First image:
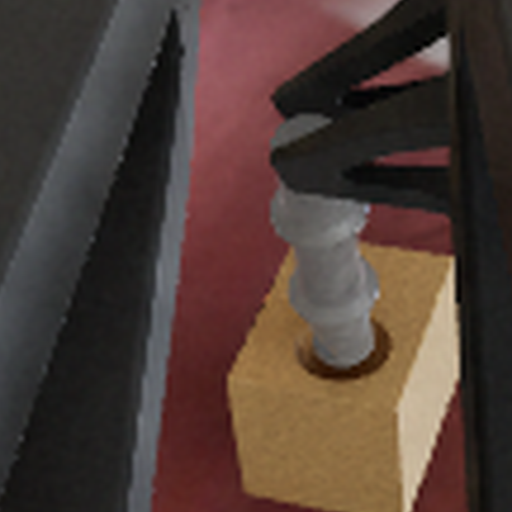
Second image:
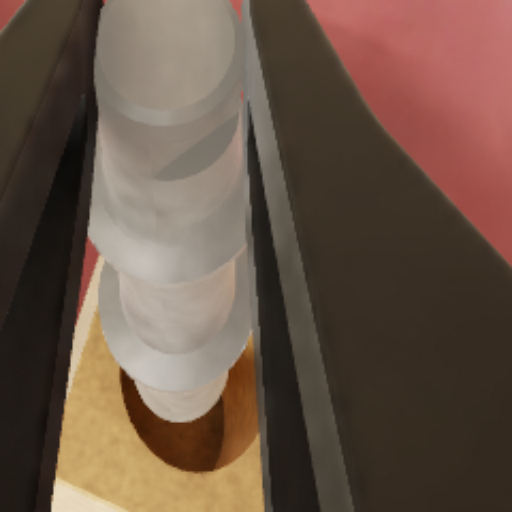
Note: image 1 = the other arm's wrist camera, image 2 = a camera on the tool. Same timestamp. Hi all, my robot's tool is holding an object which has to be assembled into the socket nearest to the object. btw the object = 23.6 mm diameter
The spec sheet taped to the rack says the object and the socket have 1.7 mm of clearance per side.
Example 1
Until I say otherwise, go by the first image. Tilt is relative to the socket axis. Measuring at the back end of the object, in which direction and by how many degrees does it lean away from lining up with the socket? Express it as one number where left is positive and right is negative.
+2.5°
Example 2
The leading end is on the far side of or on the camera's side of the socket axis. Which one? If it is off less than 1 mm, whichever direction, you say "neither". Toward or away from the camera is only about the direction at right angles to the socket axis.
Camera's side
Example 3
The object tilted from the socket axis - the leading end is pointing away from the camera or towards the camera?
Away
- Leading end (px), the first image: [343, 344]
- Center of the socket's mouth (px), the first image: [342, 346]
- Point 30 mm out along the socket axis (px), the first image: [336, 277]
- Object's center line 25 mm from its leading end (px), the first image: [335, 301]
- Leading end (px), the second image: [181, 360]
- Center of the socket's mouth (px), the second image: [196, 366]
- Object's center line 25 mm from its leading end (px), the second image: [178, 308]
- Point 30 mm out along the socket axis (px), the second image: [239, 313]
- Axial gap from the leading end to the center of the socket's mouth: 6 mm
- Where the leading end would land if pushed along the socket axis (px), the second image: [174, 370]
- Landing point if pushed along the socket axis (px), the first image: [344, 356]
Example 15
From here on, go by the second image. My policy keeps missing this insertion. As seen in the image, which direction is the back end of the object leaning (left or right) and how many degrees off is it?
Left, 13.0 degrees
